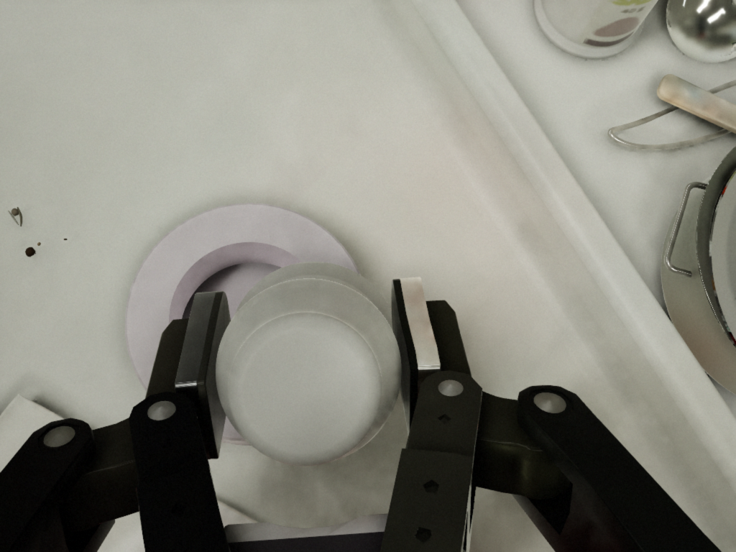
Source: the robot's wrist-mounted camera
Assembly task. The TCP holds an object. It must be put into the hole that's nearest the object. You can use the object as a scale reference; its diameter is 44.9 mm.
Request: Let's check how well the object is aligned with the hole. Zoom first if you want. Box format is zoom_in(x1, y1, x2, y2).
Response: zoom_in(70, 122, 500, 552)
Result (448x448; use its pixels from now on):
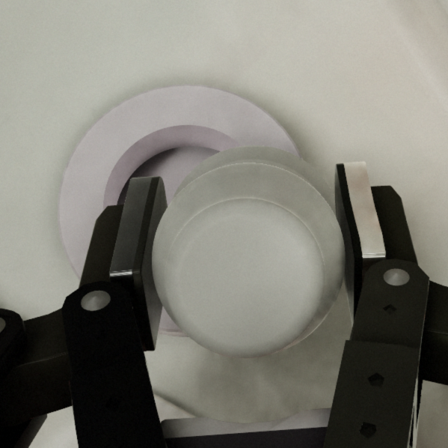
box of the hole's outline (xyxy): [103, 124, 267, 285]
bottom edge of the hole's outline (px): [183, 285]
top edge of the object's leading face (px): [255, 145]
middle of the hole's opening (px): [186, 203]
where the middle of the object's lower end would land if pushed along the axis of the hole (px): [253, 246]
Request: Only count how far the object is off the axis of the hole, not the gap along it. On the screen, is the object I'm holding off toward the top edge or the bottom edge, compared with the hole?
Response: bottom
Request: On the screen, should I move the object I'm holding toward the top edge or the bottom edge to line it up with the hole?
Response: top
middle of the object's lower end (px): [254, 233]
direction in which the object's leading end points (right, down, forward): [-0.04, -0.03, 1.00]
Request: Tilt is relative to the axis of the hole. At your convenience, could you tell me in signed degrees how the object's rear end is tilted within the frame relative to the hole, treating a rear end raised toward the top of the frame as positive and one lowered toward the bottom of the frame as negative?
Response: -16°
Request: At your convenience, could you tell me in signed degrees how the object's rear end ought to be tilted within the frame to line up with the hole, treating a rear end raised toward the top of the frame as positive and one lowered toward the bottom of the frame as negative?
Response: +16°
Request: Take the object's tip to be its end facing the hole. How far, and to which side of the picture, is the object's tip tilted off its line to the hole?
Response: 2° to the right
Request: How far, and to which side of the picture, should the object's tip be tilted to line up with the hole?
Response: 2° to the left
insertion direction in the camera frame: [-0.08, 0.25, 0.96]
